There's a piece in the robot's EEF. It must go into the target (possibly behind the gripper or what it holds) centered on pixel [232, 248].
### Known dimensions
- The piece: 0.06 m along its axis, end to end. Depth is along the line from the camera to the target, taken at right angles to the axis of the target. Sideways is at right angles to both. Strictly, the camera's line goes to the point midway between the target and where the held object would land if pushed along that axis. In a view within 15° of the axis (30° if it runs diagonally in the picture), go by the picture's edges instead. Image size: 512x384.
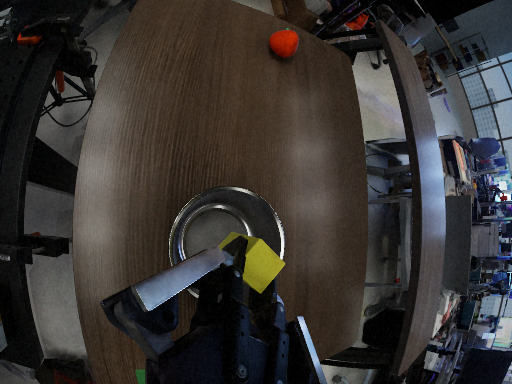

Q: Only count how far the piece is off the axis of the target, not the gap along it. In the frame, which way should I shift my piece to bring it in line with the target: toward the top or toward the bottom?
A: top
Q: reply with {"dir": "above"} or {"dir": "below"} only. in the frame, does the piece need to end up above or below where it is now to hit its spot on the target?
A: {"dir": "above"}
